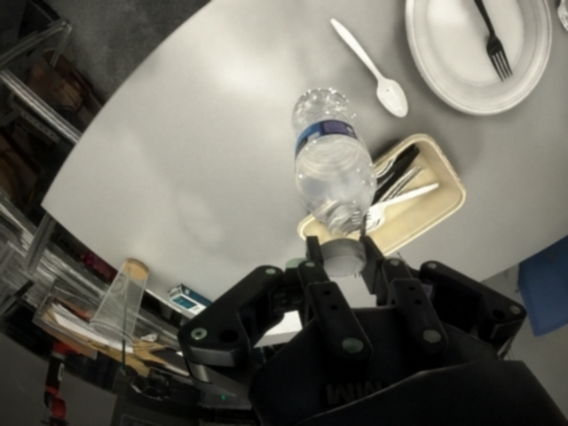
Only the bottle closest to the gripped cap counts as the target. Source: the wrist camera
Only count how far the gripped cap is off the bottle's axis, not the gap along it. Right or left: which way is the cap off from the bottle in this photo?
It's off to the left.

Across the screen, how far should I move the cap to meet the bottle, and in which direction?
5.6 mm to the right

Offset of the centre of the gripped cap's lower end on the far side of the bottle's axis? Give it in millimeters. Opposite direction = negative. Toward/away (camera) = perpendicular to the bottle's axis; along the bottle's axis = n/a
6.3

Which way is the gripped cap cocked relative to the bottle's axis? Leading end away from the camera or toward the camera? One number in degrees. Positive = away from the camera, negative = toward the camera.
-11

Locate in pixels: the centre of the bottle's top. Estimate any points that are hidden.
(346, 229)

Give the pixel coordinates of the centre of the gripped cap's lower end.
(340, 250)

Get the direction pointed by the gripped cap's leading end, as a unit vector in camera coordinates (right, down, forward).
[0.01, -0.80, 0.60]

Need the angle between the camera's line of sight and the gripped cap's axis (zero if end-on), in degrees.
62

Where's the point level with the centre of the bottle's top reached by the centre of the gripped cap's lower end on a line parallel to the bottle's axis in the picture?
(338, 237)
